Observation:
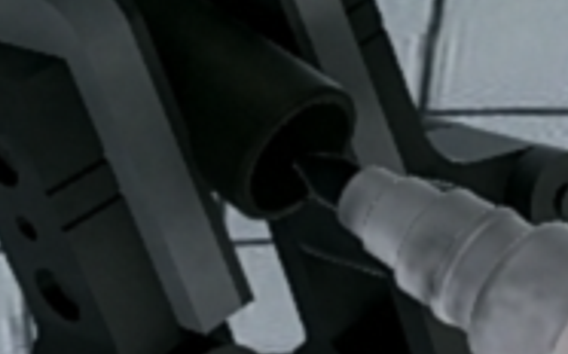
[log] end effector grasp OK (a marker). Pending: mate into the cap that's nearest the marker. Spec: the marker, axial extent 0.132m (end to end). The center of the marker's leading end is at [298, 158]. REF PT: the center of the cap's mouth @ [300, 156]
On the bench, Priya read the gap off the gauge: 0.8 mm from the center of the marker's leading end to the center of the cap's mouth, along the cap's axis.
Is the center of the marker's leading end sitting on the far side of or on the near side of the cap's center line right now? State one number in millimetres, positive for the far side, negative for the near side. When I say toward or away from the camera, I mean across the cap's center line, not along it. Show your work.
Leading end at [298, 158], cap at [300, 156]
Gap along the axis ≈ 0.8 mm
Pushed straight in, it lands at [292, 153]
Its miss has a component of 8.1 px to the near side
Scale that way ≈ 5.15 px/mm
Offset = 8.1 / 5.15 = 1.6 mm
Answer: -1.6
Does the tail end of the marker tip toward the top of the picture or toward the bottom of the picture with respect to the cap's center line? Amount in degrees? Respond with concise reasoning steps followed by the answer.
Leading end at [298, 158]
30 mm back along its center line: [538, 301]
If it were straight, that would be at [527, 322]
The difference has a component of 23.7 px toward the top of the picture
At about 10.46 px/mm, that's 23.7 / 10.46 = 2.3 mm
Its tail end leans asin(2.3 / 30) = 4° that way, so its leading end points toward the bottom of the picture
Answer: Up, 4°
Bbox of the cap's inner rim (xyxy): [250, 102, 348, 210]
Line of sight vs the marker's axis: 59°
